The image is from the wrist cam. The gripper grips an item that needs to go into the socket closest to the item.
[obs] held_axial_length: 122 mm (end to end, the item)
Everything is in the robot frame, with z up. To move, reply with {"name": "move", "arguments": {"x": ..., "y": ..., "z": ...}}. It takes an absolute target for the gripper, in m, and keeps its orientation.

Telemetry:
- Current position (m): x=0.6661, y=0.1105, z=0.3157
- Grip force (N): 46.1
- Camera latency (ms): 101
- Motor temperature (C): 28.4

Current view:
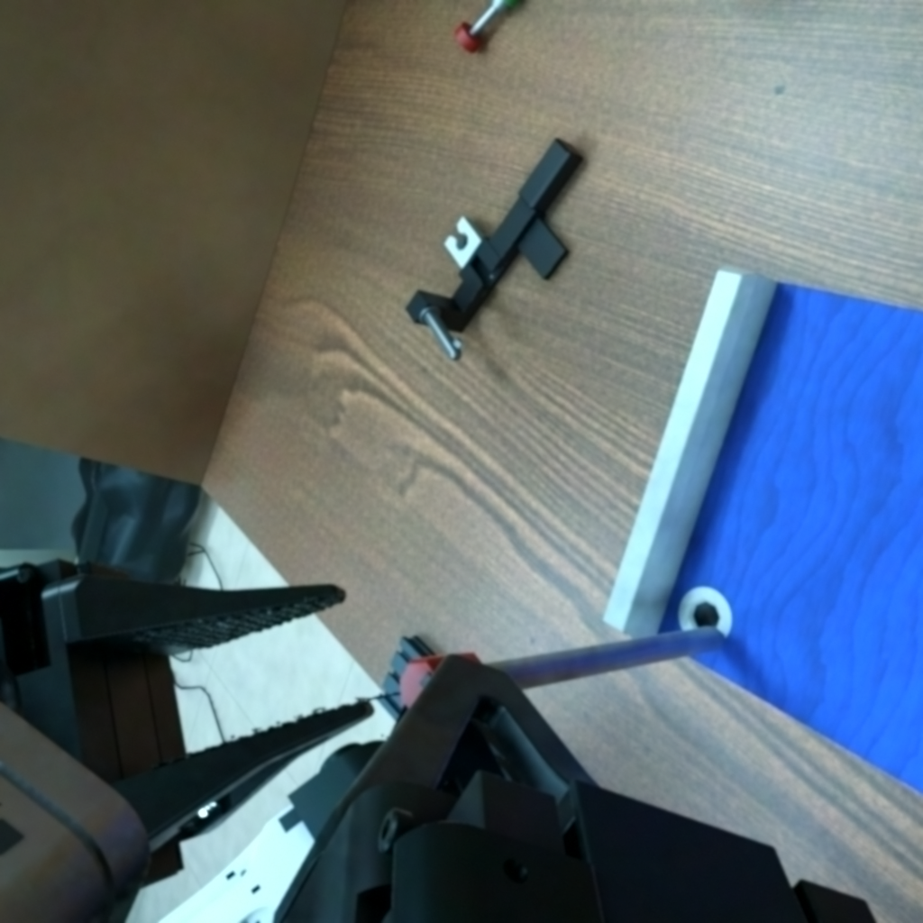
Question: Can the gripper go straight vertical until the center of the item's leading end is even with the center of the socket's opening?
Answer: {"name": "move", "arguments": {"x": 0.6661, "y": 0.1105, "z": 0.3143}}
